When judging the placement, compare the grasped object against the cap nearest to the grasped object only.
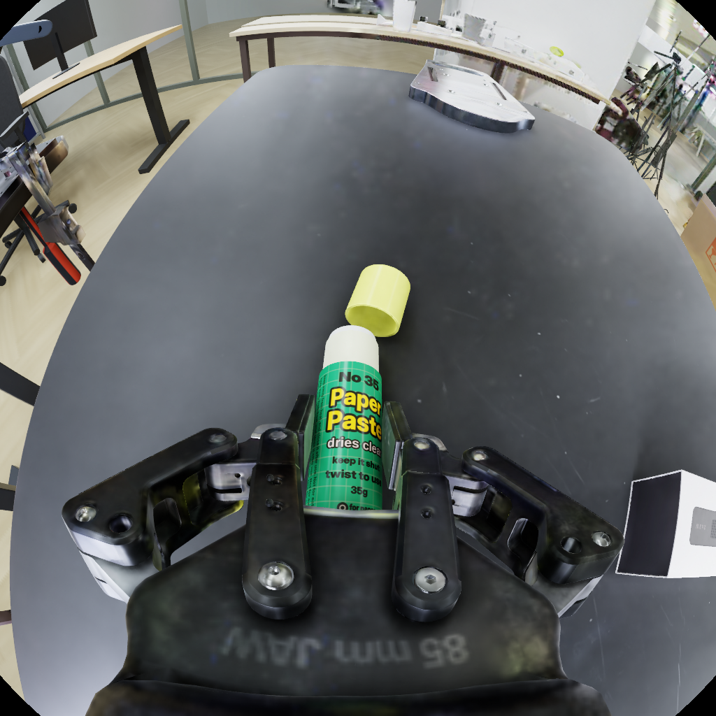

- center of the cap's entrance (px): [371, 321]
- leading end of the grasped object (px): [352, 341]
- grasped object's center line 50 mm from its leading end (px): [347, 428]
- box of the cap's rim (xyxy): [347, 305, 396, 335]
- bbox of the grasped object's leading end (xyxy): [328, 324, 376, 355]
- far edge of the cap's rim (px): [367, 333]
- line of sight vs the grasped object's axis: 48.9°
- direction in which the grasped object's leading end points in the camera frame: [0.03, -0.79, 0.62]
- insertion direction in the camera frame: [0.30, -0.86, 0.41]
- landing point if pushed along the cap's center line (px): [360, 318]
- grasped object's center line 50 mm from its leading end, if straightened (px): [319, 431]
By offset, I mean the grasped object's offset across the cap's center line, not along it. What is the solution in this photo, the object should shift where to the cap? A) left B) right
B
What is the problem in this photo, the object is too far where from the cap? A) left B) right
A
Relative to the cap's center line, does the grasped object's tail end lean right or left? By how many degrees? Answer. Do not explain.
right, 13.0°
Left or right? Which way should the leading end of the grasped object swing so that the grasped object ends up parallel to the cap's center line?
right
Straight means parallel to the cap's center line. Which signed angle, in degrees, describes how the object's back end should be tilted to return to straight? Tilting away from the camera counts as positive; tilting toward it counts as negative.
+15.5°
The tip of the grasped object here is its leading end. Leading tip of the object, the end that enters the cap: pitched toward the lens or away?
Away
